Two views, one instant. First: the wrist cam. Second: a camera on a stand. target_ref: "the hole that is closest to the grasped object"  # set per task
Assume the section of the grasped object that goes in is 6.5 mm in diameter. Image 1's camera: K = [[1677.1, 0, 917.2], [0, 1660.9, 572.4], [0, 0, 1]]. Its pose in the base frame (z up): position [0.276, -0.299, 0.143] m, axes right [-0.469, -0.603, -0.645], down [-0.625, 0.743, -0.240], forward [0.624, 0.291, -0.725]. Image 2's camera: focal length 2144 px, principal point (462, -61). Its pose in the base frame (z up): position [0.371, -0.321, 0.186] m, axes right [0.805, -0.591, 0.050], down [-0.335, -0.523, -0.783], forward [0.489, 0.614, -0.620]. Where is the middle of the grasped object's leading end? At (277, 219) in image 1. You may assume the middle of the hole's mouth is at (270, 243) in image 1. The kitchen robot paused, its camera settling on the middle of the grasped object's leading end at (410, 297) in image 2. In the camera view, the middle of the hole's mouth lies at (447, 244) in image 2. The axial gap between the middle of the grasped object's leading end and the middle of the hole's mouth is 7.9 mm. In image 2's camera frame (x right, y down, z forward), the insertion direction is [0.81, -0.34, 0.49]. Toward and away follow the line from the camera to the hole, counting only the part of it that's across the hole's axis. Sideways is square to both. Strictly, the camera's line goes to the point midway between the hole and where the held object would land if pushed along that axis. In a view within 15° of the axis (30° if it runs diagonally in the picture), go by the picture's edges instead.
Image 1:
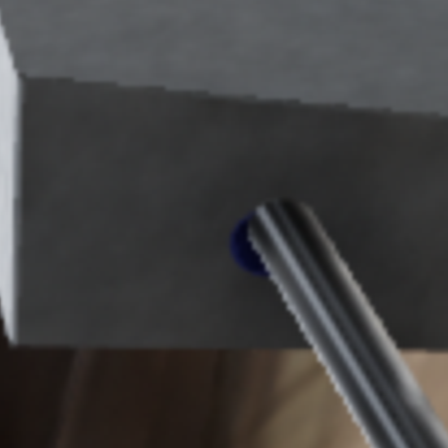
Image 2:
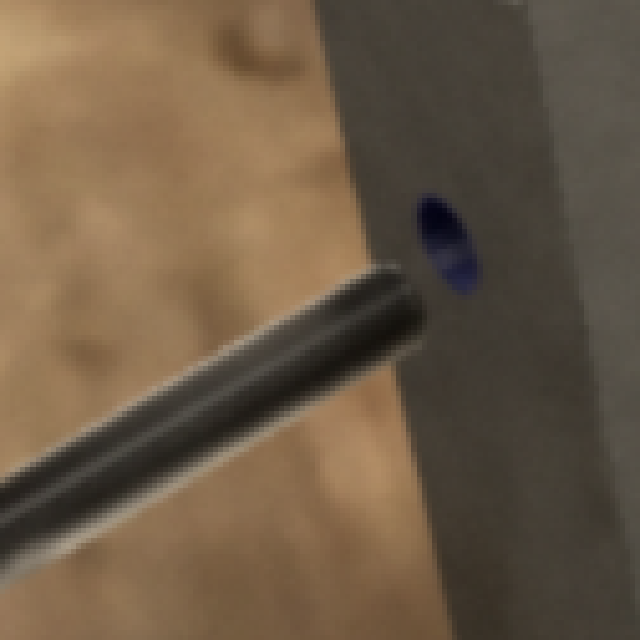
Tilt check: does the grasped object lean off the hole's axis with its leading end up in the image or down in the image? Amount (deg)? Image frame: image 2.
up, 3 deg

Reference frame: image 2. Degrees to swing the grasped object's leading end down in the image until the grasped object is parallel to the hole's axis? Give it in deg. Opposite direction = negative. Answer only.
3

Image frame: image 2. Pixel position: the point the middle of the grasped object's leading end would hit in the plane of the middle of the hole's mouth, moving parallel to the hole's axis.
(497, 253)

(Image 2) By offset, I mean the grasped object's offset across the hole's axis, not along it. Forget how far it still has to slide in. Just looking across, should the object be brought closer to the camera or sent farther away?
farther away

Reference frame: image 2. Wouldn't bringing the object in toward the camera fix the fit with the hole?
No

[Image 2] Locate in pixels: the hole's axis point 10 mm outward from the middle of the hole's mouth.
(338, 298)

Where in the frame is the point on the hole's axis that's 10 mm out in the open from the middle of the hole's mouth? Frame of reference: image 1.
(292, 291)

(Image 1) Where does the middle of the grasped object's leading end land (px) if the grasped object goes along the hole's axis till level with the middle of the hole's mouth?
(260, 182)

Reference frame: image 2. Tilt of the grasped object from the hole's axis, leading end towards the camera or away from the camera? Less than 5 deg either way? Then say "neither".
towards

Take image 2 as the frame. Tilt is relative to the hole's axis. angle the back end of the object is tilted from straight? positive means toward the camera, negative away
-11°

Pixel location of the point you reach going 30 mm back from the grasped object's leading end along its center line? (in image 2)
(31, 516)

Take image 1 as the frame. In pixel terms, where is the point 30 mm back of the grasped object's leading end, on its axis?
(394, 414)

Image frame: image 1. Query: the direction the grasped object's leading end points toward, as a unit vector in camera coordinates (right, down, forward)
[-0.54, -0.71, 0.46]

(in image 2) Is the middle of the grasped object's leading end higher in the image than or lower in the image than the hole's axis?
lower

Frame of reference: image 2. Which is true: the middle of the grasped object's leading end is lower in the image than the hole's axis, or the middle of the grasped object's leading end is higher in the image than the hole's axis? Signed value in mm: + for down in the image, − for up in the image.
2.3

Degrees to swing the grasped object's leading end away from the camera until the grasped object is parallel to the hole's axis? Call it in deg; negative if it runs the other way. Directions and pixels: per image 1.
10

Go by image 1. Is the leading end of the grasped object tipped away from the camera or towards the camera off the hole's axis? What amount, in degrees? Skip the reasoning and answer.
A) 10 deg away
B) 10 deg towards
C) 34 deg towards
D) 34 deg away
B
